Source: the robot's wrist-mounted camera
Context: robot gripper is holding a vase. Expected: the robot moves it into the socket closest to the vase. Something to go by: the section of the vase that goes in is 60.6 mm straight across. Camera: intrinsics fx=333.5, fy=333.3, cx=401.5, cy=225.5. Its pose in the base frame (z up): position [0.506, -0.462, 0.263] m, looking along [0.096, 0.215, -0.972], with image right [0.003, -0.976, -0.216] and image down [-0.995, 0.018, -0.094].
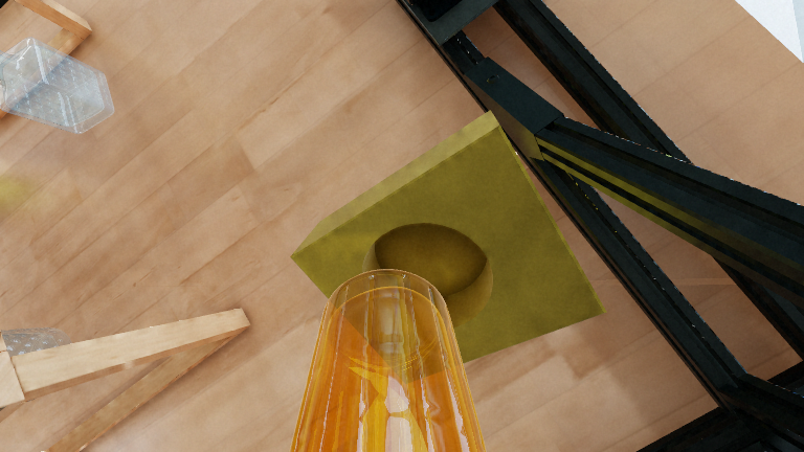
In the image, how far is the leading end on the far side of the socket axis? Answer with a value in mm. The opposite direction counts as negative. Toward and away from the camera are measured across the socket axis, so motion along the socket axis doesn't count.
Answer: 21.6
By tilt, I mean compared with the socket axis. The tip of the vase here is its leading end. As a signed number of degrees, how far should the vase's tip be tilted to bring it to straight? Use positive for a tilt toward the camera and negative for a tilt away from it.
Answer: +3°
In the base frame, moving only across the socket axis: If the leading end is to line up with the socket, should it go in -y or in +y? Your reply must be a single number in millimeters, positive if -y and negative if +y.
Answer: 20.2
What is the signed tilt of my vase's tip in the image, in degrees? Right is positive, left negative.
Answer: -11°
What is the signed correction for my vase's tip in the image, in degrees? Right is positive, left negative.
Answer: 11°
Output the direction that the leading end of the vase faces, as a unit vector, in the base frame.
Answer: [0.52, 0.24, -0.82]
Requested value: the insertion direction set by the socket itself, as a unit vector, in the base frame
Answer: [0.53, 0.04, -0.85]
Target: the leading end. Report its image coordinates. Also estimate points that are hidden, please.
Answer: (386, 317)
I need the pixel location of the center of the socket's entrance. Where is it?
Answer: (425, 281)
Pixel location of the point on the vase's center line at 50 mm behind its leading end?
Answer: (387, 414)
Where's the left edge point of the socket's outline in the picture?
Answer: (362, 267)
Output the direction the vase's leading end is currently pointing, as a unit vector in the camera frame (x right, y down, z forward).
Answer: [-0.06, -0.44, 0.90]
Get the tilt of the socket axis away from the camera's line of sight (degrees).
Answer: 36 degrees
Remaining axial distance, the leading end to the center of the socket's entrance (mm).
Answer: 6.3 mm
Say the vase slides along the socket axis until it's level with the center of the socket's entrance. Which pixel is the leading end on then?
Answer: (388, 309)
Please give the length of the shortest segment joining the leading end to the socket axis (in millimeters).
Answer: 26.3 mm
